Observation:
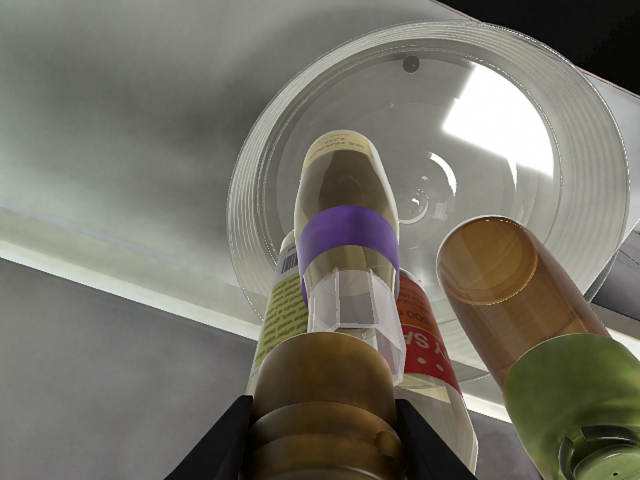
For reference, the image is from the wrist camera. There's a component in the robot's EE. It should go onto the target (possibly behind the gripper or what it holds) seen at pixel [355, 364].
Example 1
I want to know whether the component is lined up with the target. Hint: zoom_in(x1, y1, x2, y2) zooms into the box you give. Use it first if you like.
zoom_in(180, 190, 470, 480)
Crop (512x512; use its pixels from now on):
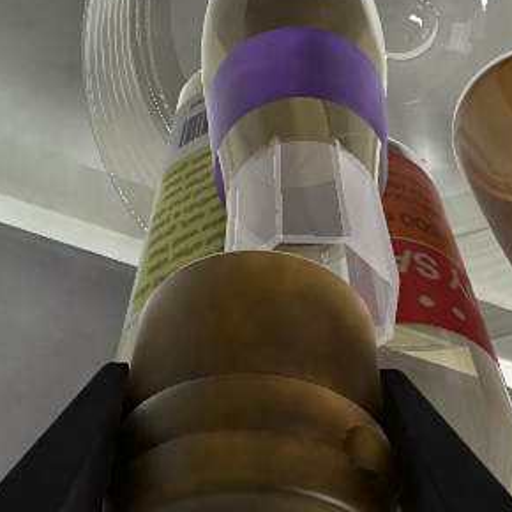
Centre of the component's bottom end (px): x=256, y=334
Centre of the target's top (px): x=309, y=307
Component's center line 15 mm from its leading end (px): x=253, y=425
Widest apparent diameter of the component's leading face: 234 px
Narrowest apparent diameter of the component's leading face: 162 px
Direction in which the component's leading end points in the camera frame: [0.03, -0.52, 0.85]
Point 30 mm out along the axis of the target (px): x=320, y=478
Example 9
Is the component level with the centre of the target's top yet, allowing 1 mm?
No
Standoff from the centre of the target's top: 7 mm
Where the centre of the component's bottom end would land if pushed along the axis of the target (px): x=256, y=303
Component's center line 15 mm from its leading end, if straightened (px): x=254, y=416
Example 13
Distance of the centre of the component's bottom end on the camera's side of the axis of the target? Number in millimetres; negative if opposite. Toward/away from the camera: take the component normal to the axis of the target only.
1
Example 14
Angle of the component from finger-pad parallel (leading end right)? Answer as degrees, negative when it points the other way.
1.2
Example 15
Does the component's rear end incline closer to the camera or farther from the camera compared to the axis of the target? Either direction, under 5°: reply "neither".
Farther
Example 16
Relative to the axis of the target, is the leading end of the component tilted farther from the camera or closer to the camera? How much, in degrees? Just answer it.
6.4° closer
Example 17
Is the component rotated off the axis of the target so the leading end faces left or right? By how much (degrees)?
0.7° right
